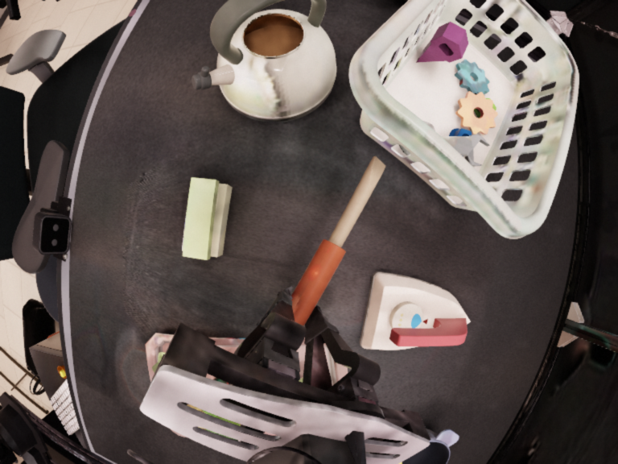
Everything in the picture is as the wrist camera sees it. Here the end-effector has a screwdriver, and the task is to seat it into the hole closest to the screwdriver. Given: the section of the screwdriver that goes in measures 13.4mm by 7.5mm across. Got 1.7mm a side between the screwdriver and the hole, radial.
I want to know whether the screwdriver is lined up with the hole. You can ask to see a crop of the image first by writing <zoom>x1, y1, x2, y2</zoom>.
<zoom>270, 0, 560, 290</zoom>
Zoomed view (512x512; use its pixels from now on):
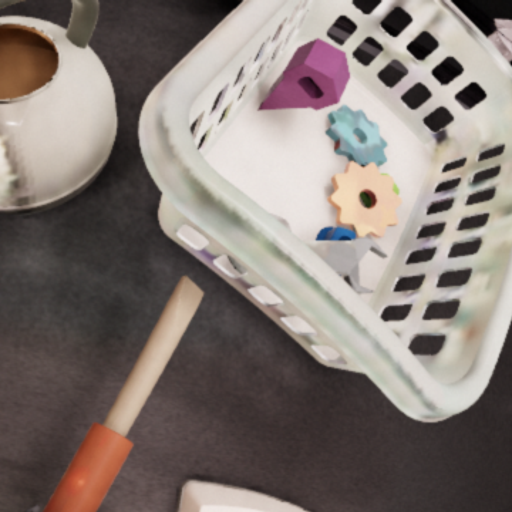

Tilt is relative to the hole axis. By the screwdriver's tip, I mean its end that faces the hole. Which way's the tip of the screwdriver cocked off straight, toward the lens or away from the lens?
Away

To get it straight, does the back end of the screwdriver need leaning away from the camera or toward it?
Away from the camera

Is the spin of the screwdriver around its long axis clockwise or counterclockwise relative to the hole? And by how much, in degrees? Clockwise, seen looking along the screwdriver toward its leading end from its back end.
5° clockwise

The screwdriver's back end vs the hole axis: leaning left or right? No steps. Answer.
right

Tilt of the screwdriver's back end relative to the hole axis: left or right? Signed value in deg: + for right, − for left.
+2

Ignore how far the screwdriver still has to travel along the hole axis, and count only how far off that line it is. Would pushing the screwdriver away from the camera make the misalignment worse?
No

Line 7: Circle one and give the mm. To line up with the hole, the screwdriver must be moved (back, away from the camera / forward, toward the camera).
Back, away from the camera, 3.6 mm

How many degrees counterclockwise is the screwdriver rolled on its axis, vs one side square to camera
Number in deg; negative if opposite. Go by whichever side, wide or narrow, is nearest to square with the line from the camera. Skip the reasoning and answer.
-33

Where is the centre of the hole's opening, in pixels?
[310, 87]

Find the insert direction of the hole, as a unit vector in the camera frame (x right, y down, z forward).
[0.52, -0.85, 0.00]

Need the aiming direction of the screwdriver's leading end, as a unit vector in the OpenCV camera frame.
[0.49, -0.87, 0.08]

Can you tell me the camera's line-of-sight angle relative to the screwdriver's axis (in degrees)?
65

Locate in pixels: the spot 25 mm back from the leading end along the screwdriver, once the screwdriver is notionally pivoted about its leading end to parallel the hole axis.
[167, 328]

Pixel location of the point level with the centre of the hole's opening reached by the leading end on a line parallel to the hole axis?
[306, 80]

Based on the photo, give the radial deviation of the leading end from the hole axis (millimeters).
5.4
